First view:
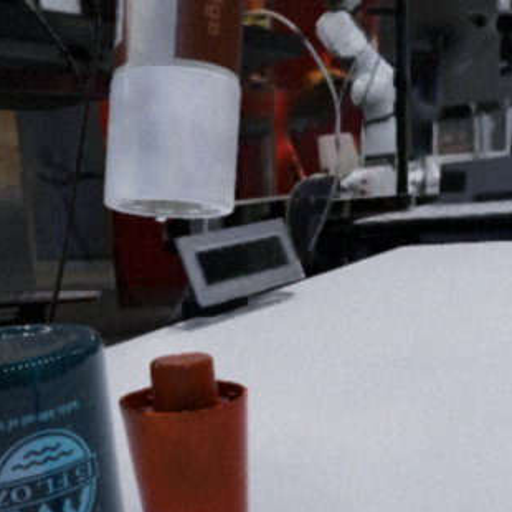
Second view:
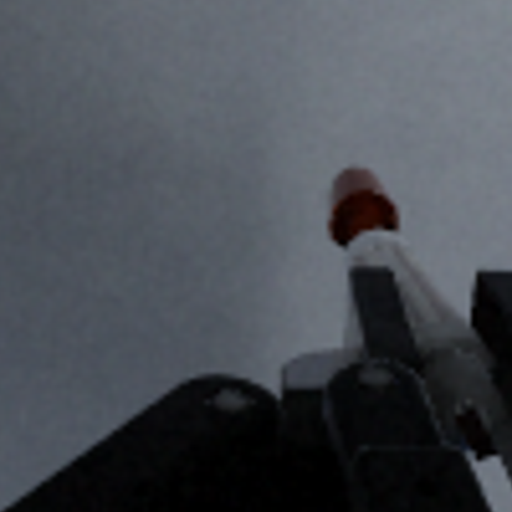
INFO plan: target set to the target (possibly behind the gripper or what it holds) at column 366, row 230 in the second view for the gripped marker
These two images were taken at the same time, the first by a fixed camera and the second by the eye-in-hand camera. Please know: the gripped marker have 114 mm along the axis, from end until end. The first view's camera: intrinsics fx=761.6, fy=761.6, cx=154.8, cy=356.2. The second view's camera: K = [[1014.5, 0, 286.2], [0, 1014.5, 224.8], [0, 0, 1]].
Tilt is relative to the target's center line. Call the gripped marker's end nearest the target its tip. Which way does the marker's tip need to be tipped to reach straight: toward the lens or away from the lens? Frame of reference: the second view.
Toward the lens, by 12.9°.
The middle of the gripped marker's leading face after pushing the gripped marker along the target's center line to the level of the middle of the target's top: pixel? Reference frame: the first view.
(183, 358)
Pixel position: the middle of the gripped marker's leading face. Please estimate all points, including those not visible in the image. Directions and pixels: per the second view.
(377, 264)
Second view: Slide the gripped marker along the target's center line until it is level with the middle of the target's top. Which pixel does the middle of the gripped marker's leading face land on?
(367, 229)
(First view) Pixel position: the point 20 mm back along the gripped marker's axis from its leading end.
(177, 61)
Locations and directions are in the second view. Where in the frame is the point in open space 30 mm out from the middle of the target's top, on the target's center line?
(381, 282)
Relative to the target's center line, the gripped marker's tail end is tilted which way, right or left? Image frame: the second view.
right
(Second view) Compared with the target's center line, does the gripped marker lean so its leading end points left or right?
left
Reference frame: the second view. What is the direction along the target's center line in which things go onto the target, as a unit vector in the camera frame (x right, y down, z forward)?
[-0.04, -0.40, 0.92]
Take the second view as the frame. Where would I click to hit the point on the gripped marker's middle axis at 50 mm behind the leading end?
(409, 320)
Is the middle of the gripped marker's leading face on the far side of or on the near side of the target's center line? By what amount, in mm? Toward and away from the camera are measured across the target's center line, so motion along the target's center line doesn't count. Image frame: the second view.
near side, 0.2 mm
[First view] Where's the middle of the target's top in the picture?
(180, 358)
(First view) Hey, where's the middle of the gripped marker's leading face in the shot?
(168, 209)
